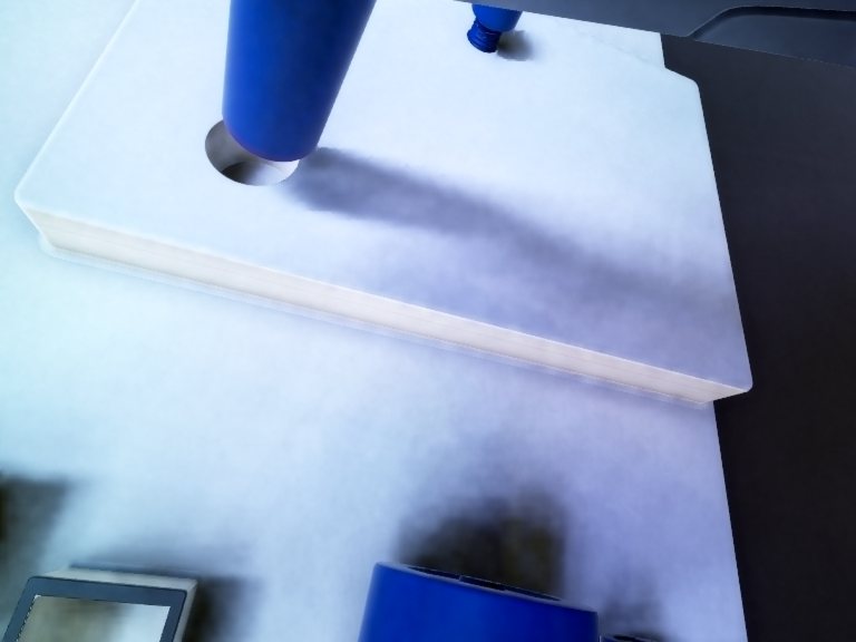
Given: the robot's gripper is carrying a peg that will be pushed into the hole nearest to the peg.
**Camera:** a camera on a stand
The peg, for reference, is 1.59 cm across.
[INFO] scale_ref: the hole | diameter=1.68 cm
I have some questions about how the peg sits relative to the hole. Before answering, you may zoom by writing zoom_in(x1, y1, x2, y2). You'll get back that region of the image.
zoom_in(110, 0, 510, 400)
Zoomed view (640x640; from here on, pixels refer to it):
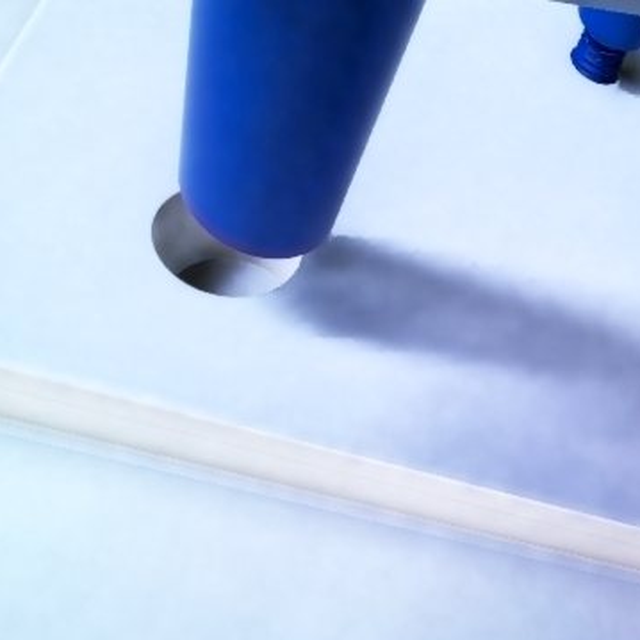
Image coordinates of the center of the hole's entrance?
[229, 238]
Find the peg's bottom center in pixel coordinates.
[260, 192]
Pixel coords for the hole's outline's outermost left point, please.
[151, 229]
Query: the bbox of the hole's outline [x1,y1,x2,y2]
[152, 183, 301, 295]
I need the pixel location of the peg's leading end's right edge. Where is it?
[335, 208]
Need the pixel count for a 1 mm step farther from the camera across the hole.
6.6
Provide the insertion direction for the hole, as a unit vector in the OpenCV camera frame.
[-0.31, 0.37, 0.88]
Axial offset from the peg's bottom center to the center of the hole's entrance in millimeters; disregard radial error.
13 mm
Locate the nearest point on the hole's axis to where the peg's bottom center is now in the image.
[226, 155]
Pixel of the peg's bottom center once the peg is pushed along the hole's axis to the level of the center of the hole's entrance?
[258, 271]
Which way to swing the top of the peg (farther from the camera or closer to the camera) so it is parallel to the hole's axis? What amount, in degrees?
8° farther
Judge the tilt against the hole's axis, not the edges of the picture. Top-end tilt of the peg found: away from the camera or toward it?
The top end is tilted 8° toward the camera.
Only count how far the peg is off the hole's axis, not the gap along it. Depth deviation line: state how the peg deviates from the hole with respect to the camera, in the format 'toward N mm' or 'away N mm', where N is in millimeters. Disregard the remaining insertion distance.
toward 5 mm
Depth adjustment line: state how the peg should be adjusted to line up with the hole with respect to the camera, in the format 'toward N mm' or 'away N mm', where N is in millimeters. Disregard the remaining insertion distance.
away 5 mm
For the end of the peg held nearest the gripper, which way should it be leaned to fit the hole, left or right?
left
